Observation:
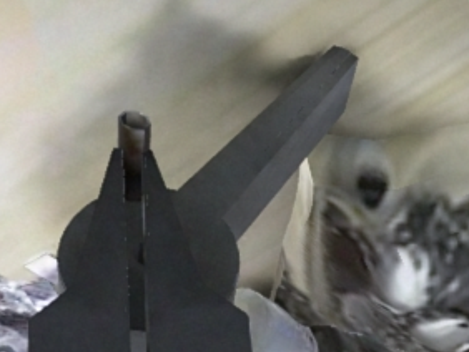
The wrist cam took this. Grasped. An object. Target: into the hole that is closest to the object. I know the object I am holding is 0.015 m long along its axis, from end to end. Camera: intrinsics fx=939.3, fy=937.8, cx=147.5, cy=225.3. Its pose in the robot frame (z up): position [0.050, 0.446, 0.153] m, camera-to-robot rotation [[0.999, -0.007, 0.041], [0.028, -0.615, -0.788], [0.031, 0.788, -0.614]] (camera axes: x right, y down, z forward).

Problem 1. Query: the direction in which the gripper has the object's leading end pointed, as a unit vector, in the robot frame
[0.00, -1.00, 0.10]
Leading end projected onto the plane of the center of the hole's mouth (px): [131, 260]
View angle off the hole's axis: 36.3°
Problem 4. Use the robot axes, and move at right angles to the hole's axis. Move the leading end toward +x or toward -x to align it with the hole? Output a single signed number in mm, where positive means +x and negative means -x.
3.1
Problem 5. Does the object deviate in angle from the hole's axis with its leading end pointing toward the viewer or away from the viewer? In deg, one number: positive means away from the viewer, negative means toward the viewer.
-5.5
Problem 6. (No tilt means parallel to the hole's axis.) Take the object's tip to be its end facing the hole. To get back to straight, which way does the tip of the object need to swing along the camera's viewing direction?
Away from the camera
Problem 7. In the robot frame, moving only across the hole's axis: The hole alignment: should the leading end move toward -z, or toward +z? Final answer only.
-z
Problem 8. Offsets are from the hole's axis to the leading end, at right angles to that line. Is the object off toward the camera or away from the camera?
toward the camera
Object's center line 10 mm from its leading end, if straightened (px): [133, 149]
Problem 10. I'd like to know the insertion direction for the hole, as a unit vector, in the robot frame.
[0.00, -1.00, 0.00]
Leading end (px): [132, 191]
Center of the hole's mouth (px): [148, 254]
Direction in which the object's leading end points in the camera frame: [-0.03, 0.69, 0.72]
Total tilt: 5.5°
